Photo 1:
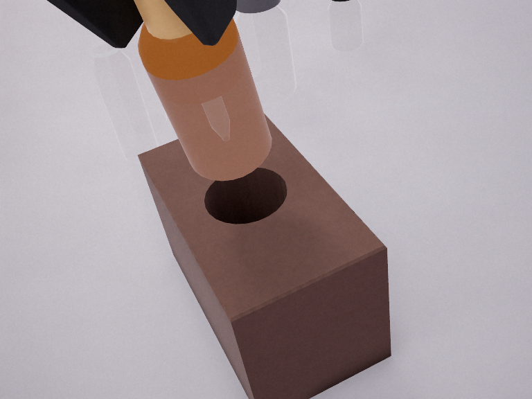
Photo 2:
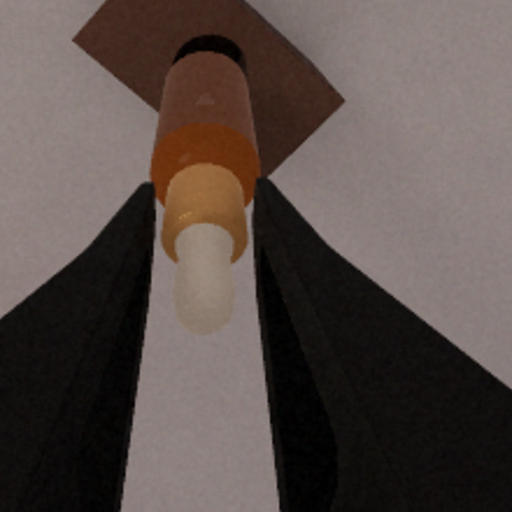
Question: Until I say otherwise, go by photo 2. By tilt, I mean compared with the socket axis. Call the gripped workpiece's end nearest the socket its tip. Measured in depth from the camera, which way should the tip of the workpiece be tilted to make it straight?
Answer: Away from the camera
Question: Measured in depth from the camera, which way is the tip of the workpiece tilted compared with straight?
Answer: Toward the camera
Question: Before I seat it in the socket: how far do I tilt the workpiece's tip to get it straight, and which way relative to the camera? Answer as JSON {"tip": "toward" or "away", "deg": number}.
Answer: {"tip": "away", "deg": 10}
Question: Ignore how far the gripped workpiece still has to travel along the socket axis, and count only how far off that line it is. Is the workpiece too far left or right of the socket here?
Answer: left
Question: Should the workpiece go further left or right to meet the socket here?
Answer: right
